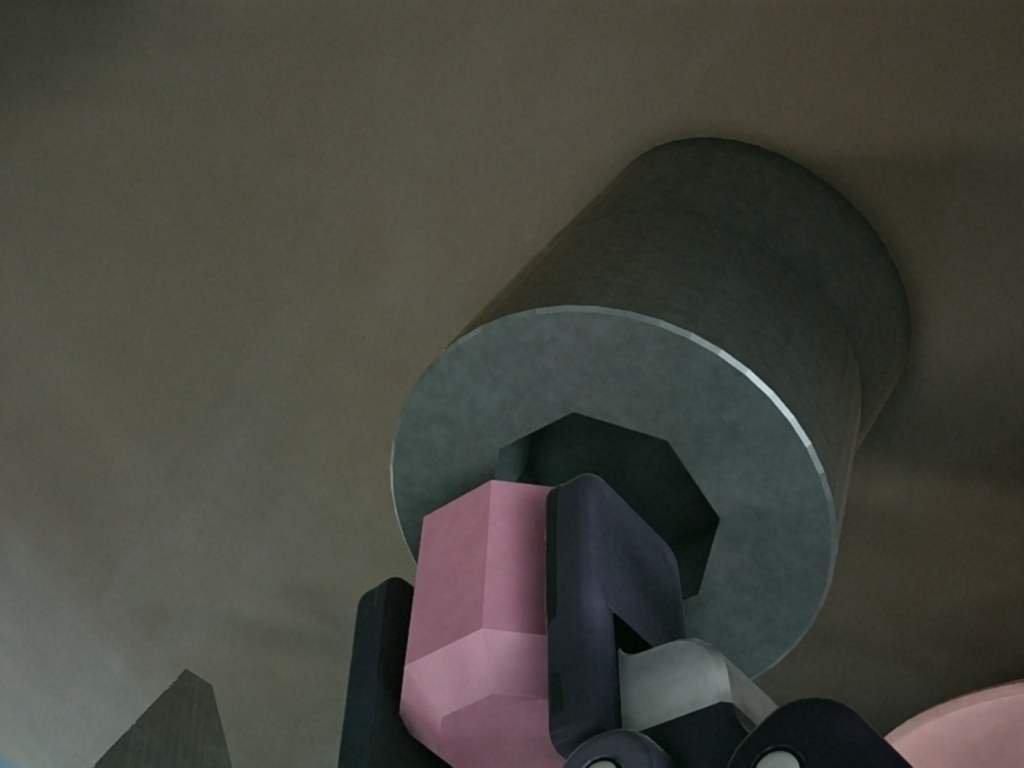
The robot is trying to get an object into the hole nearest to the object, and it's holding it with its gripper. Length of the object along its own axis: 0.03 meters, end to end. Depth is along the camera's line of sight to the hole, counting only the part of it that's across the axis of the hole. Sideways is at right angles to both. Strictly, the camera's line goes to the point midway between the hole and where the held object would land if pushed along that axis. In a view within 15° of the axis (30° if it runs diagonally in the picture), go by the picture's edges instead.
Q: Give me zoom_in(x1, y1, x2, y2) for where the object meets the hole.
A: zoom_in(260, 178, 850, 768)
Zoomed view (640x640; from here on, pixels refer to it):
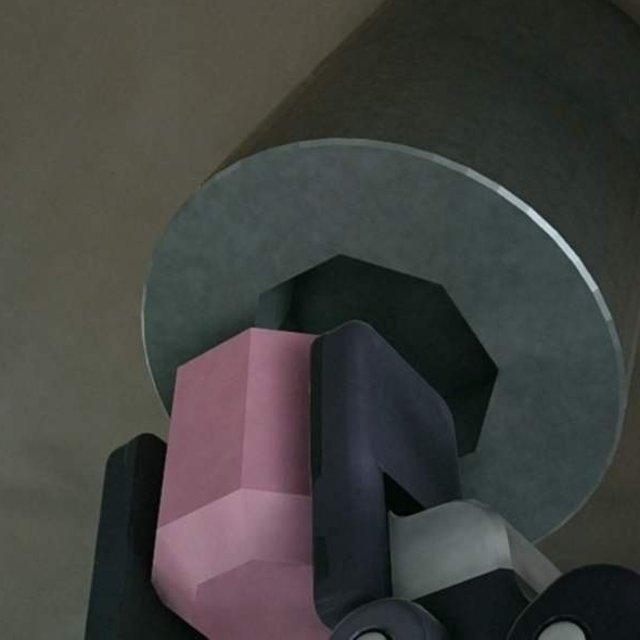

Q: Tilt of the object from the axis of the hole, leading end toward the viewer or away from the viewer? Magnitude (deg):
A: Toward, 4°

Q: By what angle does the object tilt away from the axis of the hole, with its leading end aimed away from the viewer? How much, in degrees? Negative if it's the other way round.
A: -4

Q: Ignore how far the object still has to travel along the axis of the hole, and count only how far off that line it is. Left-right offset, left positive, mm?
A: 7.0 mm

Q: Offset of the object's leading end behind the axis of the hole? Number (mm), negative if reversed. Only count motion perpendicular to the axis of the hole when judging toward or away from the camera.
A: 6.4

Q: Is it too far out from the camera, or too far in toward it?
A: Too far out from the camera, 6.4 mm.

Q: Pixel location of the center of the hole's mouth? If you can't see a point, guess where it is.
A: (367, 372)

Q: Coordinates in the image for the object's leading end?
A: (283, 410)

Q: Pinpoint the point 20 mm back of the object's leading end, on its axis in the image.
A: (279, 538)

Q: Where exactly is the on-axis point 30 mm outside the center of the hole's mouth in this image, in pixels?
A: (293, 517)

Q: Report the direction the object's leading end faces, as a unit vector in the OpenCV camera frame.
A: [0.03, -0.62, 0.79]

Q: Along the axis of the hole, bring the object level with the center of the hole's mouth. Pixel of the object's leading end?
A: (301, 380)

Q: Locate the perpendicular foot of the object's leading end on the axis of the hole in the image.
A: (351, 403)

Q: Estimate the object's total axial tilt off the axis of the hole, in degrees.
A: 21°
